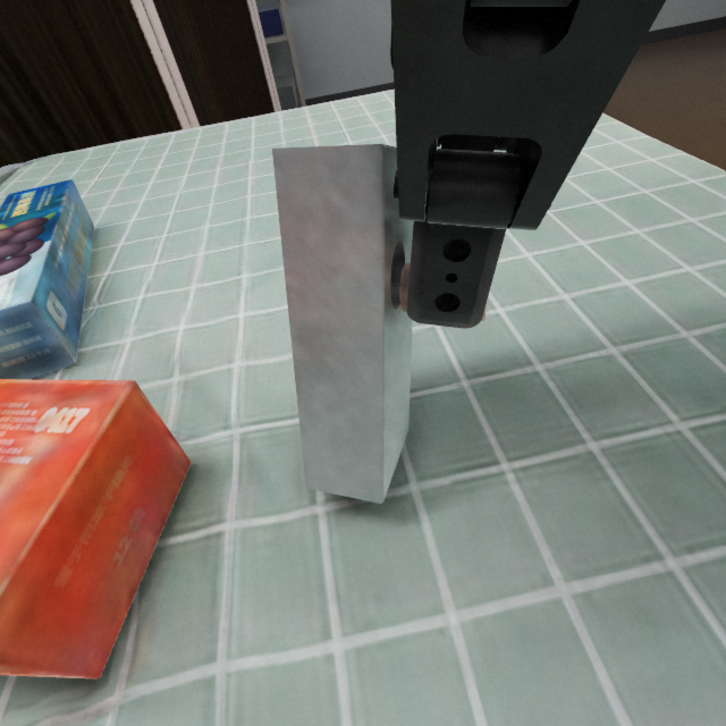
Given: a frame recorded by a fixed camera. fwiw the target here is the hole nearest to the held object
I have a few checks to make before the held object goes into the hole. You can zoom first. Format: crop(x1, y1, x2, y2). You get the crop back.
crop(320, 220, 470, 370)
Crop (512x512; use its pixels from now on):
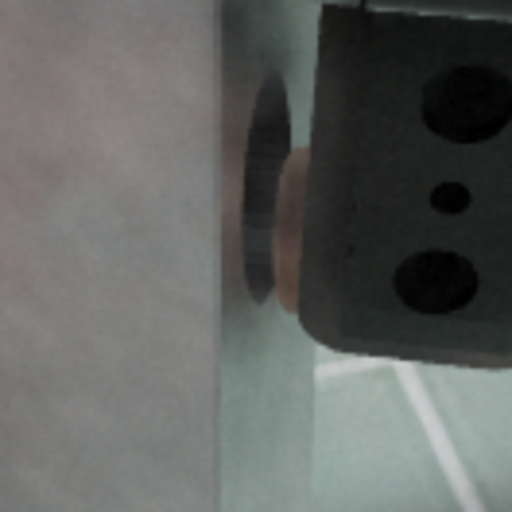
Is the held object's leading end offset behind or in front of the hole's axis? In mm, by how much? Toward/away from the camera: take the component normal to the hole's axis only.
Behind, 7 mm
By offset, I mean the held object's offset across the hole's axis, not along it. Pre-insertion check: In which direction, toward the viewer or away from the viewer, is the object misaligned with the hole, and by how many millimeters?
Away from the viewer, 7 mm
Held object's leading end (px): (288, 230)
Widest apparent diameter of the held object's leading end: 166 px
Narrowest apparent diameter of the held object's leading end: 32 px
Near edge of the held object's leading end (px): (271, 230)
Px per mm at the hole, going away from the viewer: 2.2
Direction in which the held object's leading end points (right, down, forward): [-0.96, -0.09, 0.28]
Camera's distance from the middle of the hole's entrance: 13.2 cm
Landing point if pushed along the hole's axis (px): (279, 229)
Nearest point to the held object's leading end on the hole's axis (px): (277, 189)
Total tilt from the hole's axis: 1.0°
